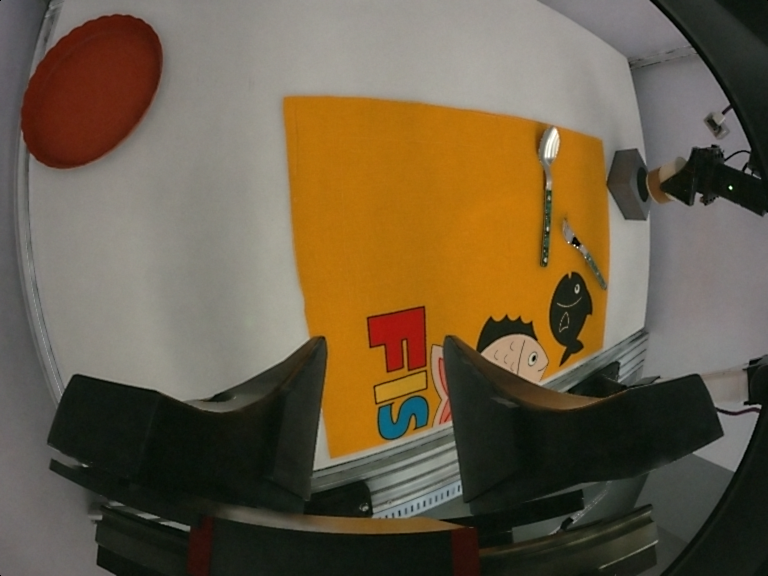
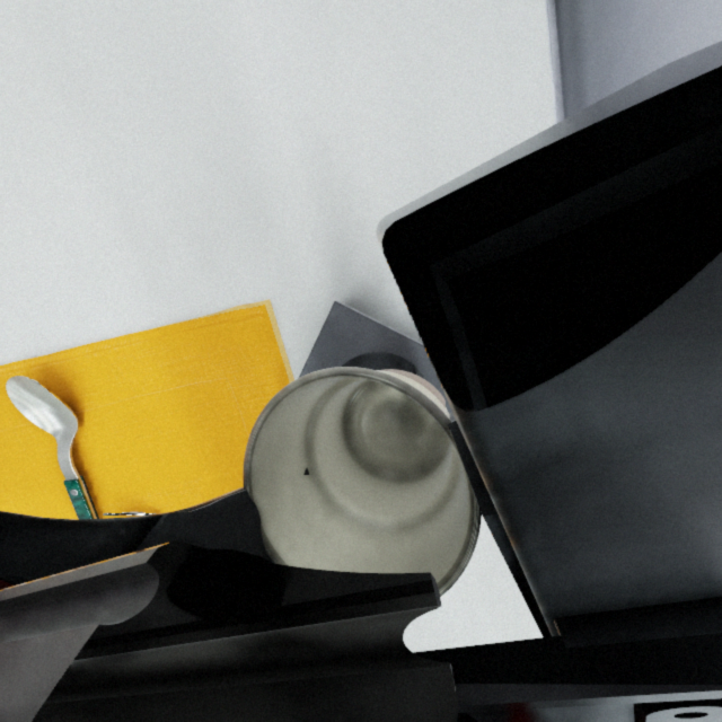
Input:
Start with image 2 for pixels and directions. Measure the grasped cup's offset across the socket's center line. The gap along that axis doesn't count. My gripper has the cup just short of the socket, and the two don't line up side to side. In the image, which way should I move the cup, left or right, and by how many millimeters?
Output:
Left, 6.6 mm

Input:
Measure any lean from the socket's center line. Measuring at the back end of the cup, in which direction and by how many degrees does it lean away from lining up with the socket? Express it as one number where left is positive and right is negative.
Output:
+14°

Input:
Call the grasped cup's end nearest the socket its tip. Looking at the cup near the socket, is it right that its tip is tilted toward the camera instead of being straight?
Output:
No

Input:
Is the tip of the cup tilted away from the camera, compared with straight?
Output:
Yes

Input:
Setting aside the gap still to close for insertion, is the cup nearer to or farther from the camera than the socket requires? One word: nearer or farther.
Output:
farther
